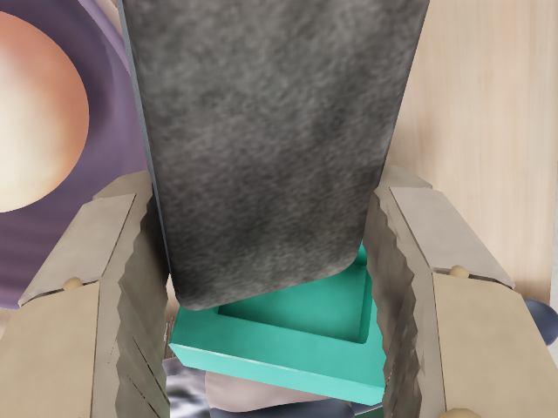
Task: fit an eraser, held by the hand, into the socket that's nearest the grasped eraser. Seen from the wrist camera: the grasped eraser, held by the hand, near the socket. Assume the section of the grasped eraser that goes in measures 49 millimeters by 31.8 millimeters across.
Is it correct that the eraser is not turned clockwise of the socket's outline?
Yes

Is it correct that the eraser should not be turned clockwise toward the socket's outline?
No

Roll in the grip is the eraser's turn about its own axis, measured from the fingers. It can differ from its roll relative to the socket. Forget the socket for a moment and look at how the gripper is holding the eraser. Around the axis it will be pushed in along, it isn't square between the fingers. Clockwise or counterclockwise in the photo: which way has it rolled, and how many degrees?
counterclockwise, 16.7 degrees

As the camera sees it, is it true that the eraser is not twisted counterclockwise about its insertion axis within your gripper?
No

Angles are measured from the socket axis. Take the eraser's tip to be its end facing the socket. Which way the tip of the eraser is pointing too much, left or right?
It points too much to the right.

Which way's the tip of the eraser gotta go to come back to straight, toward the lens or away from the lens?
Away

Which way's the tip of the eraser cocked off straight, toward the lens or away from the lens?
Toward

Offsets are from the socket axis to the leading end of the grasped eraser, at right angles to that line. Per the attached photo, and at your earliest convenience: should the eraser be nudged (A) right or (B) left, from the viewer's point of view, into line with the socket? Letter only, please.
A
